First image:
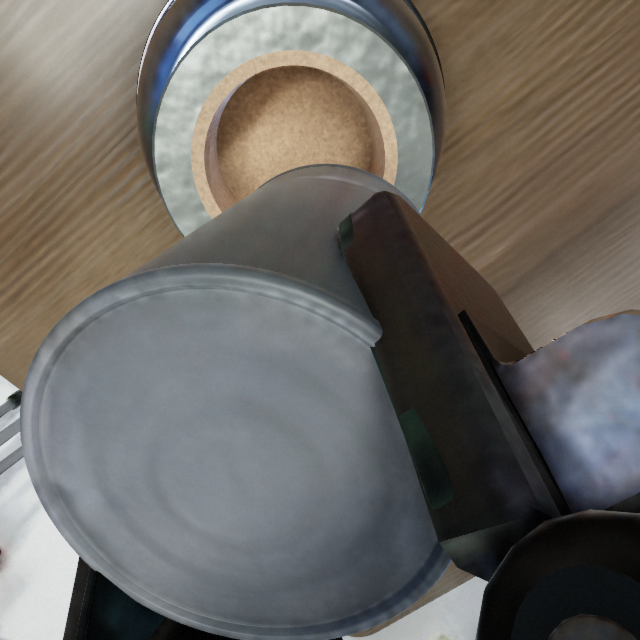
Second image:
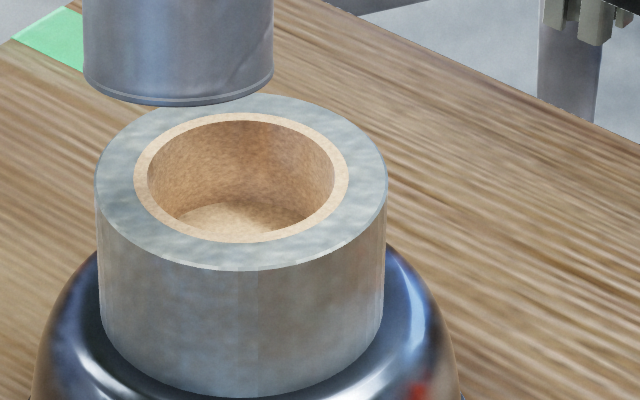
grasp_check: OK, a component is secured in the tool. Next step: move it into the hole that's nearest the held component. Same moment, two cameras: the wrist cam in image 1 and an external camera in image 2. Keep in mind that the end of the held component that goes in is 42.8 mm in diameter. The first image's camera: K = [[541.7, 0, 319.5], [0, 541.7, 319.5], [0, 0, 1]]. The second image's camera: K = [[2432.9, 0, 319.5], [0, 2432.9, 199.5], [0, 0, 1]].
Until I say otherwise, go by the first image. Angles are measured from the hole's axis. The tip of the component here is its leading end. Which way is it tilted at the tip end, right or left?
right

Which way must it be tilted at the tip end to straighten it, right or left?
left

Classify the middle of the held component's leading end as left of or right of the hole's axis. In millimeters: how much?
right, 5.9 mm

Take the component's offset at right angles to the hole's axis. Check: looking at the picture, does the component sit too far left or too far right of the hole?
Too far right

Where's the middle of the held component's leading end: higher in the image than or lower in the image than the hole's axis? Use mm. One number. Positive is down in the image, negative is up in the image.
+15.1

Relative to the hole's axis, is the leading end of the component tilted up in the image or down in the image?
down
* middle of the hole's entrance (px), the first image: [295, 164]
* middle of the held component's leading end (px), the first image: [328, 273]
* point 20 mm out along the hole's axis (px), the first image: [296, 181]
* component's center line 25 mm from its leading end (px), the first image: [305, 323]
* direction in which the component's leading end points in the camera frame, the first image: [0.16, -0.39, 0.91]
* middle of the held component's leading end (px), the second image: [178, 71]
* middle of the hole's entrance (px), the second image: [241, 175]
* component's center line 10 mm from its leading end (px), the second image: [178, 29]
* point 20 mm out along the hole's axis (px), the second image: [240, 106]
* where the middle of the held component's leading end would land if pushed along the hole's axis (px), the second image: [181, 197]
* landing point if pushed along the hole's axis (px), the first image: [319, 224]

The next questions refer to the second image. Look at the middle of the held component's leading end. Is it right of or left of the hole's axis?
left

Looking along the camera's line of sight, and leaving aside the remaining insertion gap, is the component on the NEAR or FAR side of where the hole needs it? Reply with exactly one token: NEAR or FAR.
NEAR

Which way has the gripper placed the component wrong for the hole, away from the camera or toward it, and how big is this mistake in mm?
Toward the camera, 8.2 mm.
